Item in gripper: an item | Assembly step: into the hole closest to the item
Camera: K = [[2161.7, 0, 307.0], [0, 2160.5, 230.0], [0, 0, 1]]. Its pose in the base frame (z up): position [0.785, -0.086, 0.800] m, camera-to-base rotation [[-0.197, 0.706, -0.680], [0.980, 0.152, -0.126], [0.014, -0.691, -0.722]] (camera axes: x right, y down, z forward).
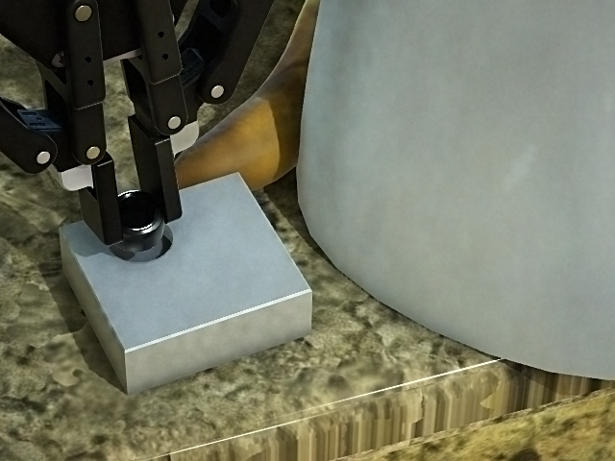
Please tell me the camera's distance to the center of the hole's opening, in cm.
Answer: 79.4 cm
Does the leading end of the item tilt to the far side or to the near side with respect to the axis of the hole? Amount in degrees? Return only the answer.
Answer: Far side, 10°
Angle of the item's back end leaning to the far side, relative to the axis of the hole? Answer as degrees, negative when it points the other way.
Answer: -10
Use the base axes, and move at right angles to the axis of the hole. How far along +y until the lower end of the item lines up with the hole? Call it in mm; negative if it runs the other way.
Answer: 0.1
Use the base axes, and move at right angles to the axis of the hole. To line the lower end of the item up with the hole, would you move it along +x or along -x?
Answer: -x
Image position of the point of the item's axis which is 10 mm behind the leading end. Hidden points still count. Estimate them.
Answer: (136,214)
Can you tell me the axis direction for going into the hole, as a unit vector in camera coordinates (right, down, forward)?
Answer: [-0.01, 0.69, 0.72]
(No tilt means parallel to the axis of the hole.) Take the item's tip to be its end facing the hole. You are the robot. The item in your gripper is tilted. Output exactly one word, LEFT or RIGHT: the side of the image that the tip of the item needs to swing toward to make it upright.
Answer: RIGHT
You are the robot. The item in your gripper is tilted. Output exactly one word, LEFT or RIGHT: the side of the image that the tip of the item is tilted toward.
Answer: LEFT
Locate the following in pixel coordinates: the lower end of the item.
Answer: (135,230)
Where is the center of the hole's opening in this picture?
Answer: (140,239)
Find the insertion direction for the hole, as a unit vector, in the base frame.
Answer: [0.00, 0.00, -1.00]
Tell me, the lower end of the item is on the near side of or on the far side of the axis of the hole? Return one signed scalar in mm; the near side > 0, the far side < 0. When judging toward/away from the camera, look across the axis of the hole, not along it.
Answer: 4.2
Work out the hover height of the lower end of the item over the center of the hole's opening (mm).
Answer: 9.1 mm
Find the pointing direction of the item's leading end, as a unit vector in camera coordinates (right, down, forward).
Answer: [-0.09, 0.56, 0.82]
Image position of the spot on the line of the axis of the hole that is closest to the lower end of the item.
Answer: (139,221)
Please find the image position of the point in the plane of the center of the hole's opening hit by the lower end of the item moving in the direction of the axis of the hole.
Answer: (136,247)
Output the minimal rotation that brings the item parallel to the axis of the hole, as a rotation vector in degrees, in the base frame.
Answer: [6, -8, 0]
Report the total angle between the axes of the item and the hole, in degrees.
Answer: 10°
